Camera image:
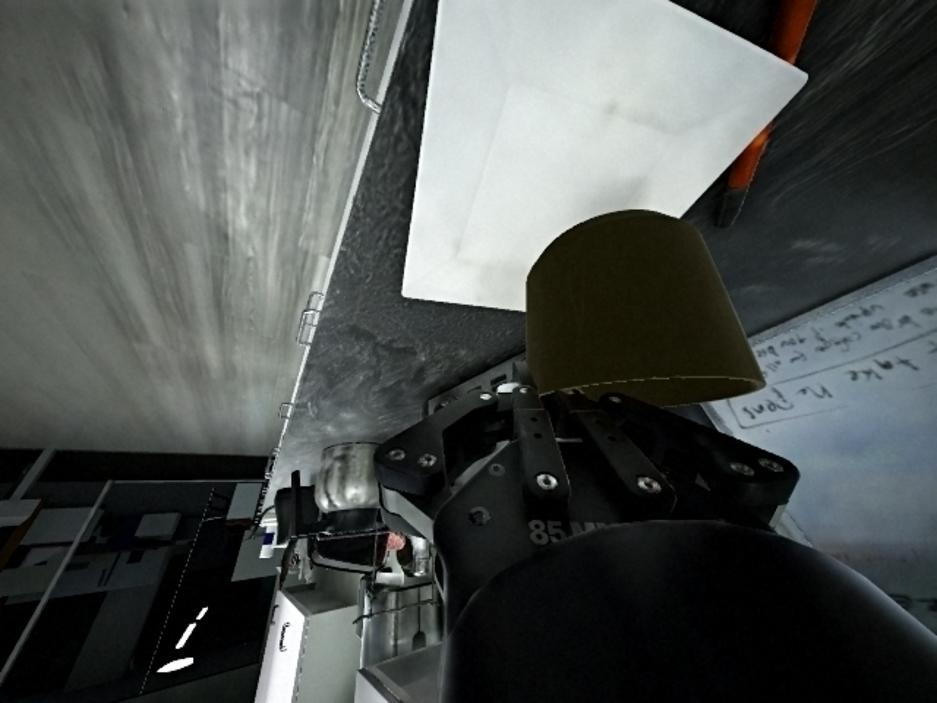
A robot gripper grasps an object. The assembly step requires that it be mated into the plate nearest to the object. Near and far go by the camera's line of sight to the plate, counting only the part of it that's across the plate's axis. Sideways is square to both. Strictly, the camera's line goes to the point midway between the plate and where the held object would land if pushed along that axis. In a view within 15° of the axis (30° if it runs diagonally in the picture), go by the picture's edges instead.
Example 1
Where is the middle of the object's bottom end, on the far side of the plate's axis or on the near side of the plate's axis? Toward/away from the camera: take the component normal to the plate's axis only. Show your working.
Leading end at (601,257), plate at (558,210)
Gap along the axis ≈ 28.1 mm
Pushed straight in, it lands at (586,231)
Its miss has a component of 33.5 px to the far side
Scale that way ≈ 1.15 px/mm
Offset = 33.5 / 1.15 = 29.1 mm
Final answer: Far side
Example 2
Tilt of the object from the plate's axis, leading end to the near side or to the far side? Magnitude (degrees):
Near side, 8°
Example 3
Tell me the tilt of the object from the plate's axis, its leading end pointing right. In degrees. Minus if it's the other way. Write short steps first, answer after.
Leading end at (601,257)
50 mm back along its center line: (613,327)
If it were straight, that would be at (633,316)
The difference has a component of 22.9 px left
At about 1.98 px/mm, that's 22.9 / 1.98 = 11.6 mm
Its tail end leans asin(11.6 / 50) = 13° that way, so its leading end points right
Final answer: 13
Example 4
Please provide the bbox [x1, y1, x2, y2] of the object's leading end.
[537, 207, 676, 290]
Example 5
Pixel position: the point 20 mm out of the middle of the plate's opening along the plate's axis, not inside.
(567,228)
